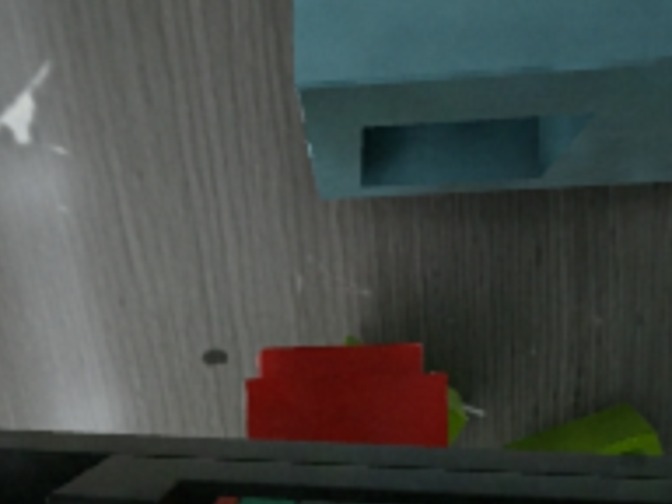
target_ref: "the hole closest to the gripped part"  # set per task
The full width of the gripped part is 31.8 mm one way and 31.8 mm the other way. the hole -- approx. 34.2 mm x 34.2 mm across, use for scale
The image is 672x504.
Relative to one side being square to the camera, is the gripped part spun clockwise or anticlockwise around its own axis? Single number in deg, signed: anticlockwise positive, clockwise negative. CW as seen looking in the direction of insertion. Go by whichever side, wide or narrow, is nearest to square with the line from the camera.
-7

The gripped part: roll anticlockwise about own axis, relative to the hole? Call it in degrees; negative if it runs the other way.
-9

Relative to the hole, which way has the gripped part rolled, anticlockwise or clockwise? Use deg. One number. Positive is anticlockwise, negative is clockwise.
-9

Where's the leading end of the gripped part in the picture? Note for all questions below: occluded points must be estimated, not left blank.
(333, 349)

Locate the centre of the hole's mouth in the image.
(461, 155)

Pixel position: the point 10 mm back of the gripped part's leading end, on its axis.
(334, 405)

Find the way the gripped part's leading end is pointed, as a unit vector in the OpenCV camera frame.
[-0.03, -1.00, -0.05]

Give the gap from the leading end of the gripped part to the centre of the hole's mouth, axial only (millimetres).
33 mm

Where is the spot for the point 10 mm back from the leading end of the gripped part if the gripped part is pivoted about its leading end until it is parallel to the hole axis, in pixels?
(334, 405)

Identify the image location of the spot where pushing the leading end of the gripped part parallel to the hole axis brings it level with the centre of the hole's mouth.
(330, 161)
